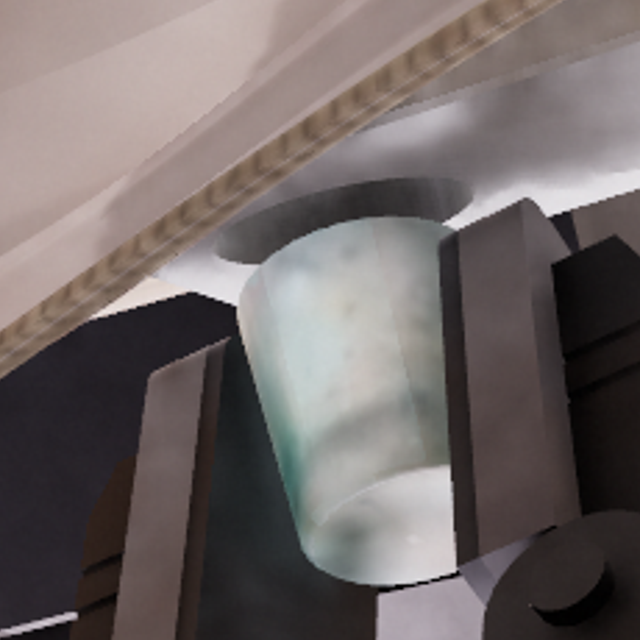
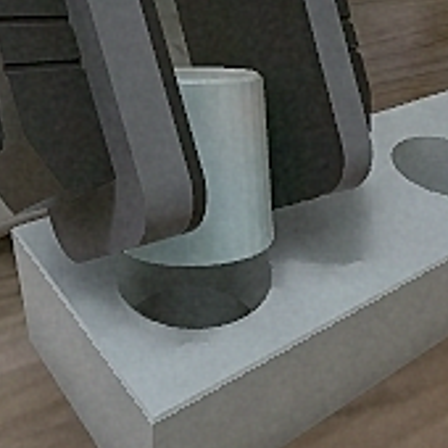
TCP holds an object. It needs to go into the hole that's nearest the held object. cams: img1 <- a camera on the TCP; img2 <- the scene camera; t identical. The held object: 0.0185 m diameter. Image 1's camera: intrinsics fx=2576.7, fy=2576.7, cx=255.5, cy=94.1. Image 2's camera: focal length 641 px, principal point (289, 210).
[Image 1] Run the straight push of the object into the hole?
No. Swing the object's tail end 20° away from the camera, pivoting on its leading end. Then slide it straight in.
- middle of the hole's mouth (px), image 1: (343, 222)
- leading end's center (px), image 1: (361, 293)
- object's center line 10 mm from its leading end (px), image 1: (389, 407)
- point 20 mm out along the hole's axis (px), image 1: (402, 486)
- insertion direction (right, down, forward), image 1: [-0.20, -0.93, 0.31]
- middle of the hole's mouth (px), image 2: (195, 271)
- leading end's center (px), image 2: (198, 238)
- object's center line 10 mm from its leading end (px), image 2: (195, 158)
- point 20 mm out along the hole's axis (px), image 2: (201, 135)
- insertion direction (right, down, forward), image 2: [-0.12, 0.80, 0.59]
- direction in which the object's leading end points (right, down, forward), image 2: [-0.01, 0.96, 0.29]
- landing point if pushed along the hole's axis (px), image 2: (196, 271)
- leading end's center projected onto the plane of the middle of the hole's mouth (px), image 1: (345, 222)
